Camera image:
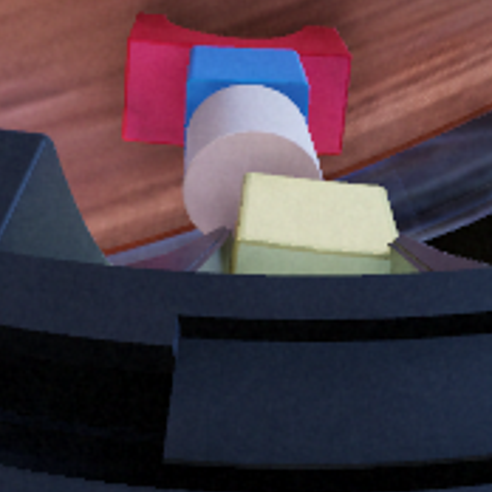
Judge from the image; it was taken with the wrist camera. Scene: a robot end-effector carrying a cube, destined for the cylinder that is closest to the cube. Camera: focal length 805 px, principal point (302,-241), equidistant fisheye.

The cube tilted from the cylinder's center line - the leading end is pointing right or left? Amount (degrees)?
right, 6°
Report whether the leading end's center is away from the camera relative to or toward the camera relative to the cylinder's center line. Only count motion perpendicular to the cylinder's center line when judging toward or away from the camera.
away
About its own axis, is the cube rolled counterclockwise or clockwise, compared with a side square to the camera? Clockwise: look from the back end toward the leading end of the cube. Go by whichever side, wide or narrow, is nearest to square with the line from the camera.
clockwise
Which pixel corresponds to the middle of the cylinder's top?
(253,193)
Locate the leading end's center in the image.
(304,242)
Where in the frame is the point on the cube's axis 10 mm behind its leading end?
(305,266)
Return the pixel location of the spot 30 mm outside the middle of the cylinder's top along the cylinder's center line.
(263,268)
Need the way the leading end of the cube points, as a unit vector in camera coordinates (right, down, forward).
[0.00, 0.07, 1.00]
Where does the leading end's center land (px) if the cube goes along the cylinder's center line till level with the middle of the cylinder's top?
(303,235)
